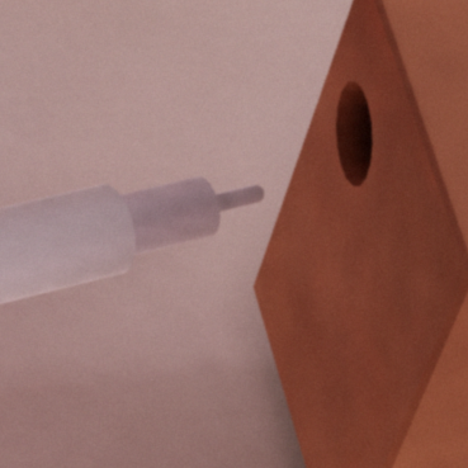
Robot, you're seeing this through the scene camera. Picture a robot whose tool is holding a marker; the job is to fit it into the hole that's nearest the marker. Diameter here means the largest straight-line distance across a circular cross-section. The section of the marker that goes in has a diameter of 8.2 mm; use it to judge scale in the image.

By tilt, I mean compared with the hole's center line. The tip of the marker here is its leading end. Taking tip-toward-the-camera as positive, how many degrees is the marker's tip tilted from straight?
-11.7 degrees

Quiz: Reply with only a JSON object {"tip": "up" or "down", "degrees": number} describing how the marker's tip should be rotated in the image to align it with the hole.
{"tip": "down", "degrees": 9.2}

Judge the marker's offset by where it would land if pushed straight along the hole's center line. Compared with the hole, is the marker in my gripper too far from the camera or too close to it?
It's too close to the camera.

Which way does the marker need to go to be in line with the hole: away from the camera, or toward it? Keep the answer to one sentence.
It needs to go away from the camera.

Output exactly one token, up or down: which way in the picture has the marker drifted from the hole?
down
